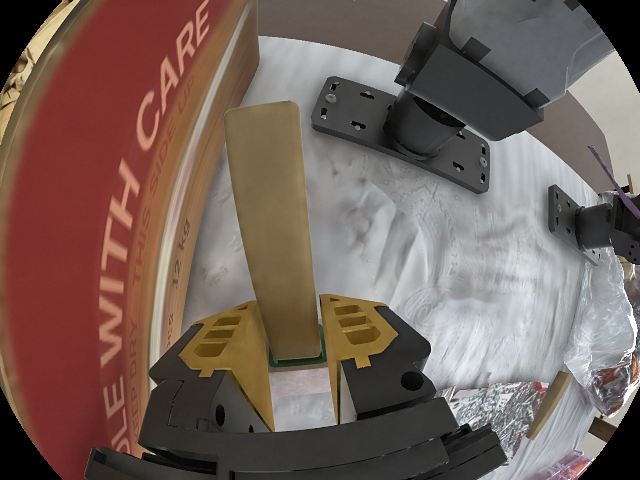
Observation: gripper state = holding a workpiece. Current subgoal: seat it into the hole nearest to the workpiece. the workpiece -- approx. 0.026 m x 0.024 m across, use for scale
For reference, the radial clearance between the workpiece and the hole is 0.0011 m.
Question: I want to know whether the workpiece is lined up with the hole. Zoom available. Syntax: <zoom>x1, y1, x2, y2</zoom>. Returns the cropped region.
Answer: <zoom>210, 200, 450, 440</zoom>
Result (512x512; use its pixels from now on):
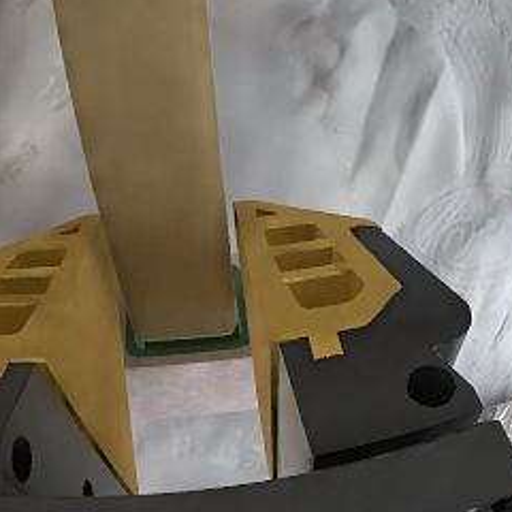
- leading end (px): [186, 307]
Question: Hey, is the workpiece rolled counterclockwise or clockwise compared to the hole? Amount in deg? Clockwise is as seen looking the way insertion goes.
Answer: 2° clockwise
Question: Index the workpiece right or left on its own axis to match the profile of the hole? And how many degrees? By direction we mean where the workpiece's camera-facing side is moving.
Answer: 2° right
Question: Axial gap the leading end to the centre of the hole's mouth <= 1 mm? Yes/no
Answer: no
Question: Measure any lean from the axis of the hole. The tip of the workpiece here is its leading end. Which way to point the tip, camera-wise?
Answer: Away from the camera.
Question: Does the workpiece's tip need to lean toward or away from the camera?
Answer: It needs to lean away from the camera.
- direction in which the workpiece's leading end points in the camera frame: [0.07, 0.90, 0.42]
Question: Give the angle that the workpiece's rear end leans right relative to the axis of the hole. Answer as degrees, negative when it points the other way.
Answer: 0
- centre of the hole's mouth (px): [186, 308]
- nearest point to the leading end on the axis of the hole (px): [183, 296]
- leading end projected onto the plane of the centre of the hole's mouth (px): [188, 319]
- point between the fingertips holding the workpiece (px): [172, 231]
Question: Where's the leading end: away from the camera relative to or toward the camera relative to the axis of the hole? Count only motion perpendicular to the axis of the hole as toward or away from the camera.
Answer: toward
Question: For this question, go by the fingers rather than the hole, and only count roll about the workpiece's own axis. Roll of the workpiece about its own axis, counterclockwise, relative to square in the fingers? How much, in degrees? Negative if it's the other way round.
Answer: -2
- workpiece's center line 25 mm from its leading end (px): [173, 238]
